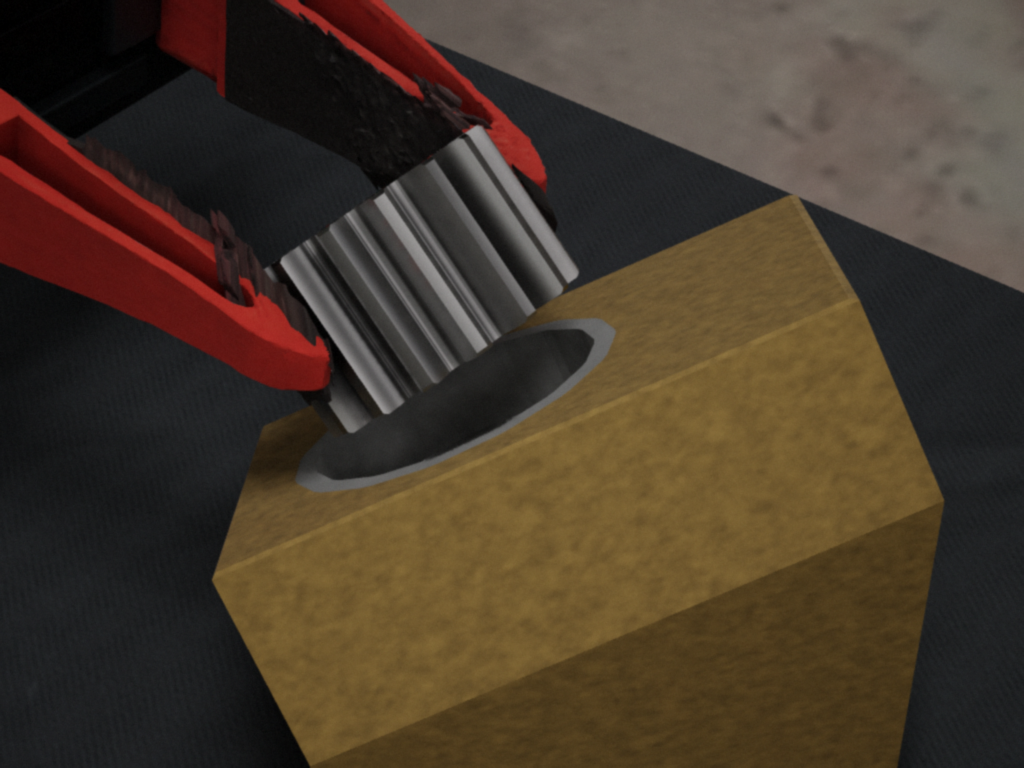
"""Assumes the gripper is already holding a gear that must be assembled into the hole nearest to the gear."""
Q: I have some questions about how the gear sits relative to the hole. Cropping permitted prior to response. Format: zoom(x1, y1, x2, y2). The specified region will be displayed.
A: zoom(160, 100, 690, 630)
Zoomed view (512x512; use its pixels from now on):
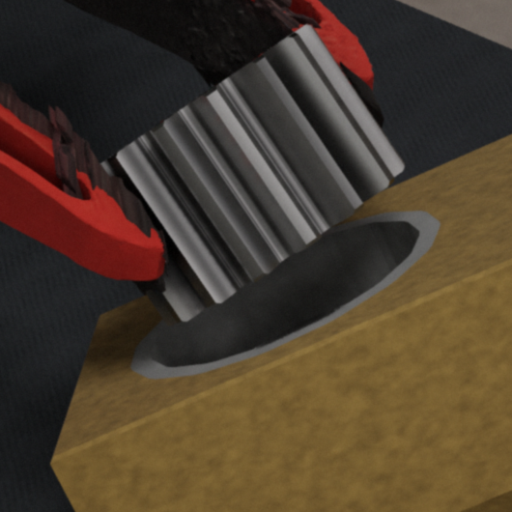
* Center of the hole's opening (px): (284, 291)
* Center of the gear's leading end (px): (287, 246)
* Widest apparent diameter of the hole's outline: 295 px
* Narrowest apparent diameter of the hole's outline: 77 px
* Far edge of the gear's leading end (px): (284, 234)
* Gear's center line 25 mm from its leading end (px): (192, 106)
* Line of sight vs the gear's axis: 85°
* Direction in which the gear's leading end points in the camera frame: [0.56, 0.82, 0.11]
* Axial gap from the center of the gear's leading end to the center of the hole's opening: 6.6 mm
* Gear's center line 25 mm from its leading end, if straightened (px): (215, 95)
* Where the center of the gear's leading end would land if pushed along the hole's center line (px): (305, 284)
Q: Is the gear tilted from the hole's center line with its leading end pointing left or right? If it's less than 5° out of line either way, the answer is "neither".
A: Right
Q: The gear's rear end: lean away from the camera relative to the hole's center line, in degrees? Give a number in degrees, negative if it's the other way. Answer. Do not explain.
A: 9
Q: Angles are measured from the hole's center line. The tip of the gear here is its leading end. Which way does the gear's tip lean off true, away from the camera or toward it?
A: Toward
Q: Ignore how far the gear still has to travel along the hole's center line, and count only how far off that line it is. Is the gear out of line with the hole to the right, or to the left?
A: right
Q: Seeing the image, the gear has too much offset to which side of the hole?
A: The right
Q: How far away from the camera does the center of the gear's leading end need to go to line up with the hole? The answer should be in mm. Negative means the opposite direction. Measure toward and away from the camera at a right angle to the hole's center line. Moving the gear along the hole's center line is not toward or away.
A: 1.9
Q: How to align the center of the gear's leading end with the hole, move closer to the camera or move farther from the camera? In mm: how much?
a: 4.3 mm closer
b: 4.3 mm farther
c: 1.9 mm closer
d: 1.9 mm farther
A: d
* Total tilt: 13°
